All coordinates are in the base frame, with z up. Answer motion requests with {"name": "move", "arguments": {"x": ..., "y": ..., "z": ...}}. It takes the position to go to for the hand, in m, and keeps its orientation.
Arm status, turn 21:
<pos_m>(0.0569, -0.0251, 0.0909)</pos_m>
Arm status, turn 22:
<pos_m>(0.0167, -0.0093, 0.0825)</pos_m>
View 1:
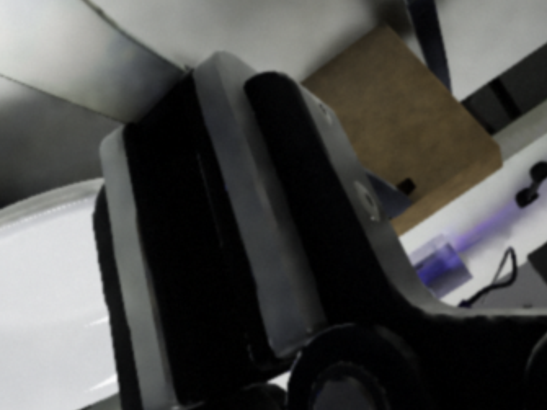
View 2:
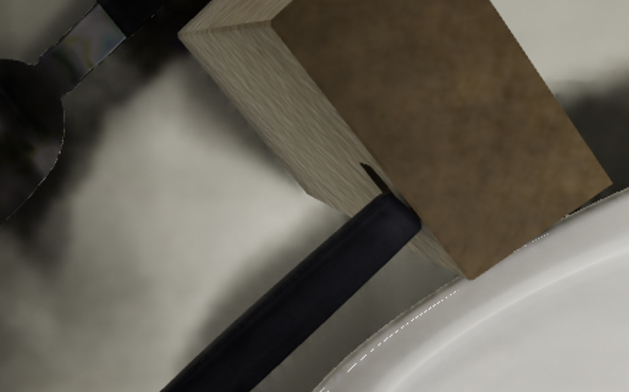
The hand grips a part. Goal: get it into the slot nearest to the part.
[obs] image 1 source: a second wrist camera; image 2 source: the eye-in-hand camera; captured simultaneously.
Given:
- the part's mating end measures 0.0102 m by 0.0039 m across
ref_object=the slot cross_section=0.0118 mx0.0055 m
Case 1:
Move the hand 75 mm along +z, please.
{"name": "move", "arguments": {"x": 0.0167, "y": -0.0093, "z": 0.1575}}
